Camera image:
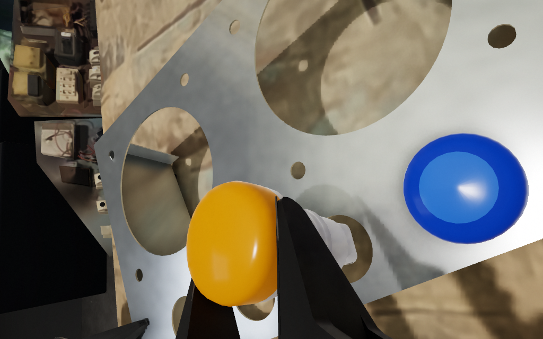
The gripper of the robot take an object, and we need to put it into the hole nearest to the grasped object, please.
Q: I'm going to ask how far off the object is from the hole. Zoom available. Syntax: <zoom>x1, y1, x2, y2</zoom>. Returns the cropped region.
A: <zoom>140, 99, 380, 339</zoom>
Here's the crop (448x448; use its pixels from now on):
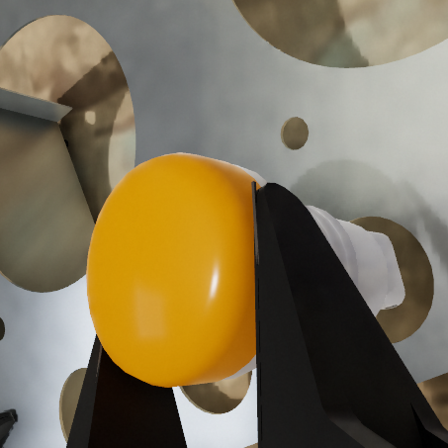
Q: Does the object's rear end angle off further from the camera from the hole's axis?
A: Yes
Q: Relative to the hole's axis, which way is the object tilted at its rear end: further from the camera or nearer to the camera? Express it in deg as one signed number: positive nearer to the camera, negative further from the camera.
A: -1.8
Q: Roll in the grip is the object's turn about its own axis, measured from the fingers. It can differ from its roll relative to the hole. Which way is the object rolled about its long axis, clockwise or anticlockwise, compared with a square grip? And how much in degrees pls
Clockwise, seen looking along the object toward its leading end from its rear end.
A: 10.7° clockwise
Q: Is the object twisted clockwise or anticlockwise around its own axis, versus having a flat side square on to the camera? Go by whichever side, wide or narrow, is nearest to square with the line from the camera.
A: Anticlockwise
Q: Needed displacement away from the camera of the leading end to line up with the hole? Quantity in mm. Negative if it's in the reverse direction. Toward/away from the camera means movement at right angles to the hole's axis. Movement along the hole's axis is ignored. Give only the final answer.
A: -0.2
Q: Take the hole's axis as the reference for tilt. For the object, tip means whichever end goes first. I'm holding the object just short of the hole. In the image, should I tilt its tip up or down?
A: Up
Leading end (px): (367,278)
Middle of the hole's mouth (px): (373,279)
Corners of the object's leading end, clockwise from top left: (326,257), (393,233), (412,301), (341,322)
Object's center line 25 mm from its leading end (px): (276,272)
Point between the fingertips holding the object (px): (186,246)
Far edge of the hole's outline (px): (320,291)
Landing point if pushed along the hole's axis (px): (371,277)
